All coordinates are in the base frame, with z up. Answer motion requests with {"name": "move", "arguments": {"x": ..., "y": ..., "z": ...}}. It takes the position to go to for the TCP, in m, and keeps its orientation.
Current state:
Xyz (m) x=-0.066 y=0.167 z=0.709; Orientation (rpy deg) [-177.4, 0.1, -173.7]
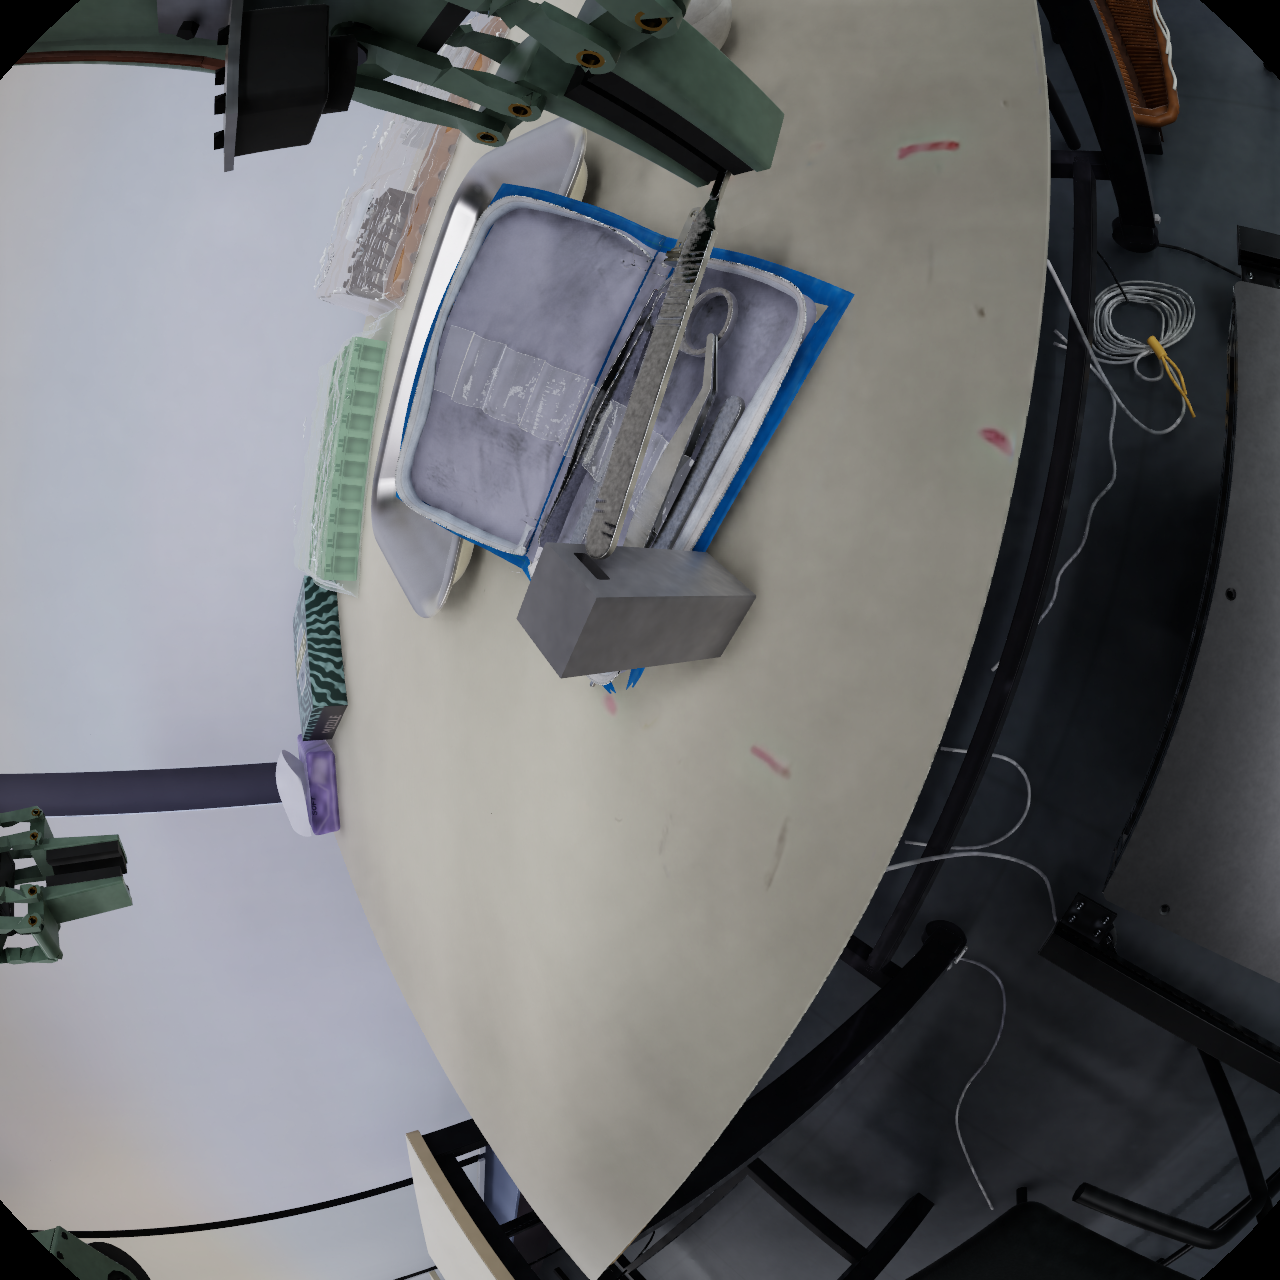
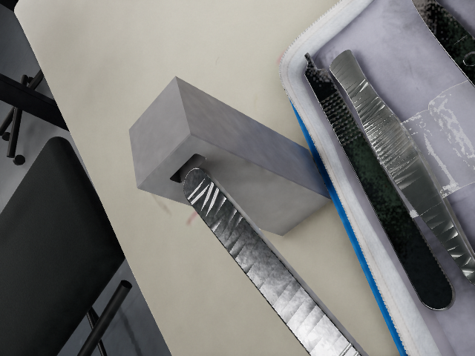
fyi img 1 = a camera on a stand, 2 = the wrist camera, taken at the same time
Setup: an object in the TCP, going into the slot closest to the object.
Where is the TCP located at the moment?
x=-0.066 y=0.167 z=0.709
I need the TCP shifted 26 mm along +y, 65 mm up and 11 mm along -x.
{"name": "move", "arguments": {"x": -0.077, "y": 0.193, "z": 0.774}}
